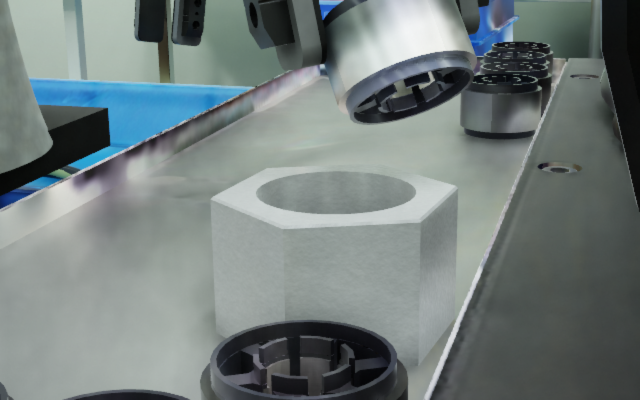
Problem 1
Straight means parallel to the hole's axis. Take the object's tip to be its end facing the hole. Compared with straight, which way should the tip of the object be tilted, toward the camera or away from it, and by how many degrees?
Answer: Away from the camera, 29.4°

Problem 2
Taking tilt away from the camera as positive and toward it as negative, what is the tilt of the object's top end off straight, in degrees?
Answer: +29.4°

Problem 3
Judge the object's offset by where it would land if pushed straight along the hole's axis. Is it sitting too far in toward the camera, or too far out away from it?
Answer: Too far out away from it

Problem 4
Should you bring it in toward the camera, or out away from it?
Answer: In toward the camera

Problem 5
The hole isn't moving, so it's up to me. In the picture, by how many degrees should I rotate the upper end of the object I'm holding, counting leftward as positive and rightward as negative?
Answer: -18.1°

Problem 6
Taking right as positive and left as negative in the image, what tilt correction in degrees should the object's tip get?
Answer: -18.1°

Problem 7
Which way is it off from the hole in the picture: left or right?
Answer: Right
